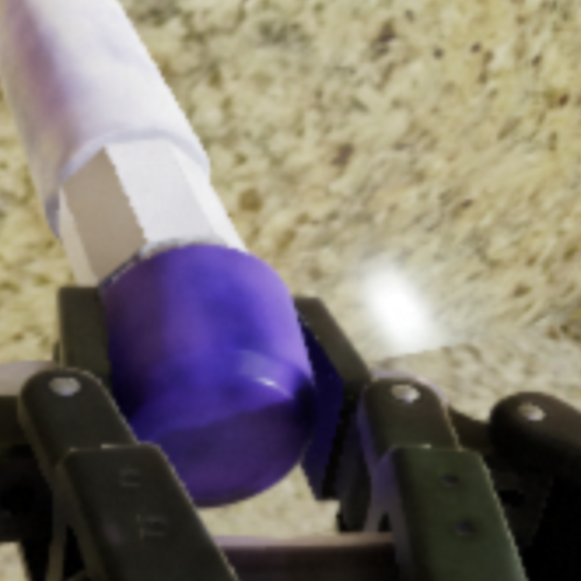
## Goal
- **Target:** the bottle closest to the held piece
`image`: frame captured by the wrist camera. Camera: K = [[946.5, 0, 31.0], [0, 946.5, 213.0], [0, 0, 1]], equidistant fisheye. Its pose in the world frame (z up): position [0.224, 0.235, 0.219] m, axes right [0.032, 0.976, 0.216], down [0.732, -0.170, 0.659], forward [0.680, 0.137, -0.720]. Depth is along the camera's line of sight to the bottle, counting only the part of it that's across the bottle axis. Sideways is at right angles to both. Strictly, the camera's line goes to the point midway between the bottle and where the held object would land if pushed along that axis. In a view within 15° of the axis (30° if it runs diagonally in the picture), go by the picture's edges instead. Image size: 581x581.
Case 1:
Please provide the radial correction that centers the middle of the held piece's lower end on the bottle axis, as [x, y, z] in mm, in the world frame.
[-0.2, -1.6, 0.0]
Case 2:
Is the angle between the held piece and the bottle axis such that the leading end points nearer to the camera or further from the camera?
Further
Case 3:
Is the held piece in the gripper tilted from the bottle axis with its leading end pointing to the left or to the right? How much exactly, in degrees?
Right, 9 degrees
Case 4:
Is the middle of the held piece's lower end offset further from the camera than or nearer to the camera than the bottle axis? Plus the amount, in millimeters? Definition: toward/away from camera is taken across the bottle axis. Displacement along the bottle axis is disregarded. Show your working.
Leading end at (191, 319), bottle at (172, 295)
Gap along the axis ≈ 6.4 mm
Pushed straight on, it lands at (180, 294)
Its miss has a component of 2.5 px further from the camera
Scale that way ≈ 3.38 px/mm
Offset = 2.5 / 3.38 = 0.7 mm
Answer: Further, 0.7 mm
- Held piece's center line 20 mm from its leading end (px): (206, 401)
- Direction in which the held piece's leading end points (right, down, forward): [0.01, -0.58, 0.81]
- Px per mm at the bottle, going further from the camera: 3.4
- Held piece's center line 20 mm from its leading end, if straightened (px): (230, 407)
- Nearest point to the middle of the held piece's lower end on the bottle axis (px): (183, 321)
